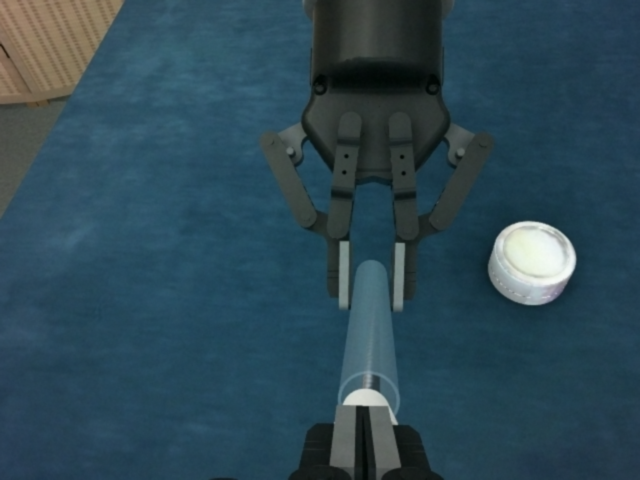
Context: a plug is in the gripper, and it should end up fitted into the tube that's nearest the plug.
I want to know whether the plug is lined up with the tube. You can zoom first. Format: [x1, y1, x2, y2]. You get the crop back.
[280, 320, 420, 460]
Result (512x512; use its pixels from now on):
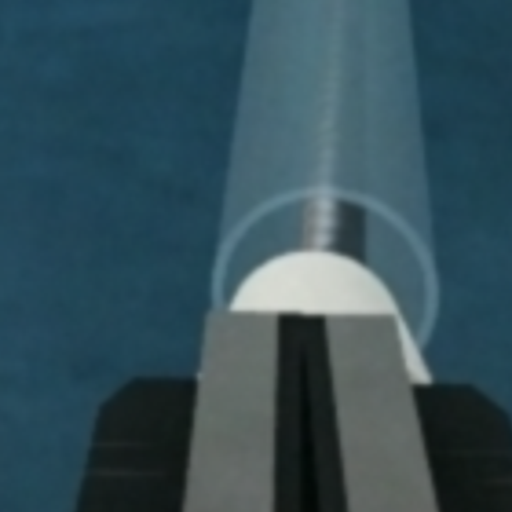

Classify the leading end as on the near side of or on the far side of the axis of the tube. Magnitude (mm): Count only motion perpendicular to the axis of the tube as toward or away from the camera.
near side, 3.1 mm

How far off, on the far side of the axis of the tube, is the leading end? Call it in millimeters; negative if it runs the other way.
-3.1

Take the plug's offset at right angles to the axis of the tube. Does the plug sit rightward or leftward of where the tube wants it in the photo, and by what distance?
Leftward, 0.9 mm

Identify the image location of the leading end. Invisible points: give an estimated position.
(313,335)

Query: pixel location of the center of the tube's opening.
(324,296)

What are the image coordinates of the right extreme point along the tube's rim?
(426,300)

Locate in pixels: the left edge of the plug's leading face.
(224,331)

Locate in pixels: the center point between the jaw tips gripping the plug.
(304,485)

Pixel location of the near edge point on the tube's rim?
(325,200)

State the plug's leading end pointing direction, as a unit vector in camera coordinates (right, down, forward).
[0.08, -0.07, 0.99]

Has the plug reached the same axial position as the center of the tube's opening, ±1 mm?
no

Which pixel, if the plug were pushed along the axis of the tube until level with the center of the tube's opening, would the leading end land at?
(315,264)

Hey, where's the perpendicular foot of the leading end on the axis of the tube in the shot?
(324,369)
